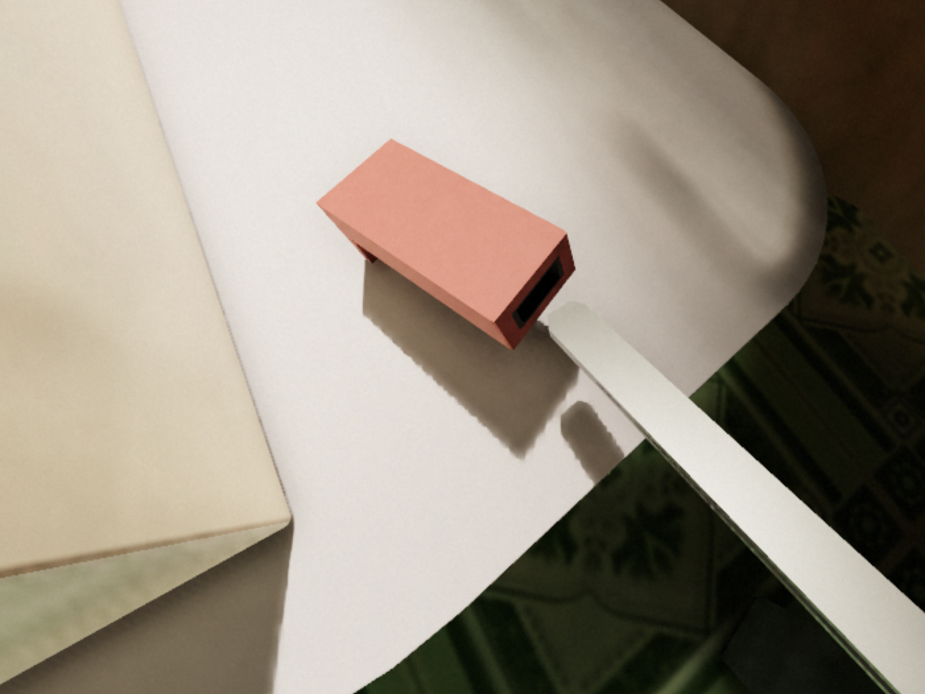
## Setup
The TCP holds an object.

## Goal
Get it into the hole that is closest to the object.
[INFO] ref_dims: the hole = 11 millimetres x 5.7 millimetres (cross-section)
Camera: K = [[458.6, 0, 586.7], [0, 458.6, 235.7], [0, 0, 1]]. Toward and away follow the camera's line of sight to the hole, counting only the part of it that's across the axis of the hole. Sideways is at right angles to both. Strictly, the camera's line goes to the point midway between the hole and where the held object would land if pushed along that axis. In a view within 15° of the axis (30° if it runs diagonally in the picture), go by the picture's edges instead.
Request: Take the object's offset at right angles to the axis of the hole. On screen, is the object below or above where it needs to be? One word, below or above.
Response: below
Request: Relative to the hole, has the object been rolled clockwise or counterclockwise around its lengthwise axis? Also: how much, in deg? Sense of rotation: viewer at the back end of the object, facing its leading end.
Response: Clockwise, 9°
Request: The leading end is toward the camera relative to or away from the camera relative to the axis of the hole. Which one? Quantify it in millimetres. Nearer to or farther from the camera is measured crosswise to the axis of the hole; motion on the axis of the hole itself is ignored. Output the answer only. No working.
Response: Away, 4 mm
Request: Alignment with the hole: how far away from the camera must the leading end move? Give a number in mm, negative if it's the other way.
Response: -4
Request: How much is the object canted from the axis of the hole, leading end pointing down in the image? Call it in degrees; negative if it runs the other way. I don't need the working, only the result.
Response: -11
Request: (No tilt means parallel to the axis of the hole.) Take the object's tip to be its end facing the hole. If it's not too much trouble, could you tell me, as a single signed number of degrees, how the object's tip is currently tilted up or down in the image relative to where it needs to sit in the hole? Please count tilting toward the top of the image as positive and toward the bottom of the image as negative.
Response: +11°
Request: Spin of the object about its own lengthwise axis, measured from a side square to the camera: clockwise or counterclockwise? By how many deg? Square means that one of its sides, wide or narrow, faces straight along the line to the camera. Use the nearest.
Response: Clockwise, 19°
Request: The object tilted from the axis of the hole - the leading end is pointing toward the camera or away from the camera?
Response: Away
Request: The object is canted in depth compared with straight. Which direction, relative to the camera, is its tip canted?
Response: Away from the camera
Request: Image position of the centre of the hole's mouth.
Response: (539, 293)
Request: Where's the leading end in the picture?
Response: (558, 310)
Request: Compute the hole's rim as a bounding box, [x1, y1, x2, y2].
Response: [516, 261, 560, 324]
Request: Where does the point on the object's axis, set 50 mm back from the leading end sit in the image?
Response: (813, 566)
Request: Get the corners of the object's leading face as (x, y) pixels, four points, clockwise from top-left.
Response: (543, 317), (572, 296), (573, 304), (544, 324)
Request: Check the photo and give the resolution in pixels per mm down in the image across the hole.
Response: 5.7
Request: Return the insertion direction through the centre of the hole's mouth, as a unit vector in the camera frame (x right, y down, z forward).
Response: [-0.82, -0.43, 0.38]
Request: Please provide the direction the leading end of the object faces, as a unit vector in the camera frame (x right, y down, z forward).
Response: [-0.64, -0.51, 0.58]
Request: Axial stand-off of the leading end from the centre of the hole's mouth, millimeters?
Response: 3 mm
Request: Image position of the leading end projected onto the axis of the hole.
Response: (554, 302)
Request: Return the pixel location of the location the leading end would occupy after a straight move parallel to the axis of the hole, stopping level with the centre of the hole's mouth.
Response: (544, 301)
